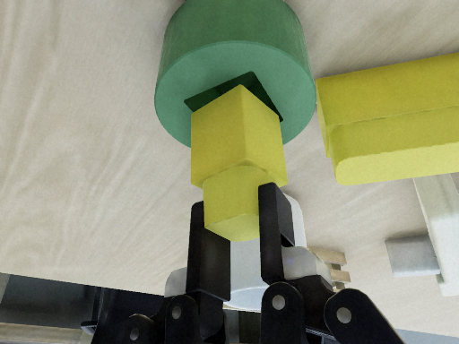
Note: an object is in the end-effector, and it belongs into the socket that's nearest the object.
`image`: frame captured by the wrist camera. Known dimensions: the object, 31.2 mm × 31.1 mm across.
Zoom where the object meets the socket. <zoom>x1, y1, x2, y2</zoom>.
<zoom>130, 20, 360, 250</zoom>
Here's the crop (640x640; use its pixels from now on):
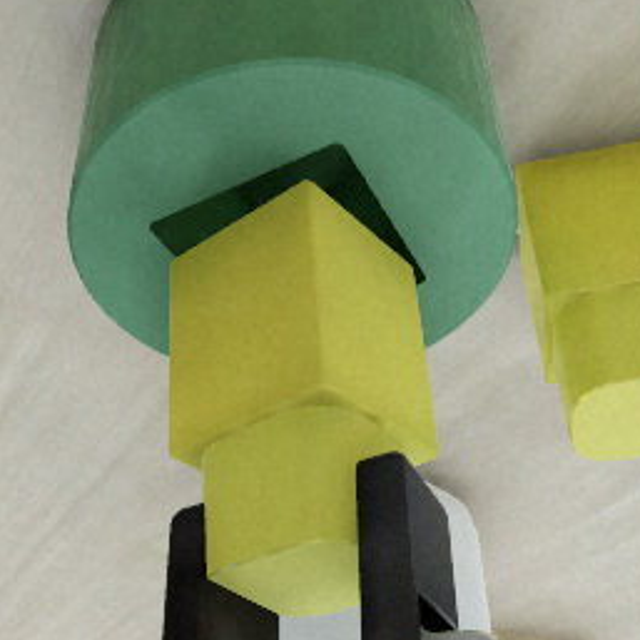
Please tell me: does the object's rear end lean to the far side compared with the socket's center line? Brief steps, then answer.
If it were straight, the object would be seen about 47° from end-on
It's seen about 52° from end-on
Its rear end leans 52 - 47 = 5° to the far side, so its leading end points to the near side
So: yes
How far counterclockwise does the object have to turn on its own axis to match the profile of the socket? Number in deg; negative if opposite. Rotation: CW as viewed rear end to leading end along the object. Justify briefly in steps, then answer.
Across its leading end, its midline runs from (227, 301) to (365, 225)
Matched to the socket, that would run from (217, 293) to (373, 234)
So it's rolled about 11° counterclockwise
So: -11
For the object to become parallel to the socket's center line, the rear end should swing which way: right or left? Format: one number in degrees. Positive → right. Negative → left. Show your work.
Leading end at (292, 265)
50 mm back along its center line: (310, 529)
If it were straight, that would be at (298, 517)
The difference has a component of 12.4 px right
At about 6.72 px/mm, that's 12.4 / 6.72 = 1.8 mm
Its rear end leans asin(1.8 / 50) = 2° that way, so its leading end points left
So: -2
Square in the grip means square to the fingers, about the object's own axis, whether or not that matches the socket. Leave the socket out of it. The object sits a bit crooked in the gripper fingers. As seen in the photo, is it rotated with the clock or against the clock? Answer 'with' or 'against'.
against
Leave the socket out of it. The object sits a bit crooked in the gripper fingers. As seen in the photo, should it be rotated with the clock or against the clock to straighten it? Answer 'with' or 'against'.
with
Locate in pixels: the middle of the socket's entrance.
(292, 254)
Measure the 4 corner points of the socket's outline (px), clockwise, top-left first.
(145, 225), (340, 139), (428, 281), (254, 343)
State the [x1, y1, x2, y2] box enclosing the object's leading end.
[167, 176, 415, 335]
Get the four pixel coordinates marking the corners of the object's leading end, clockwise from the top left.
(167, 262), (307, 176), (415, 267), (281, 335)
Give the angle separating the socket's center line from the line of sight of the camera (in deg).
46
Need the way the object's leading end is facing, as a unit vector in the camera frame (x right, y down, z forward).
[-0.05, -0.88, 0.48]
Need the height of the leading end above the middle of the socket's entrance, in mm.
2.0
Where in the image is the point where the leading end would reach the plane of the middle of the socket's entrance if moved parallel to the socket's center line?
(292, 256)
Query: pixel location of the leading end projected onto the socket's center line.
(292, 262)
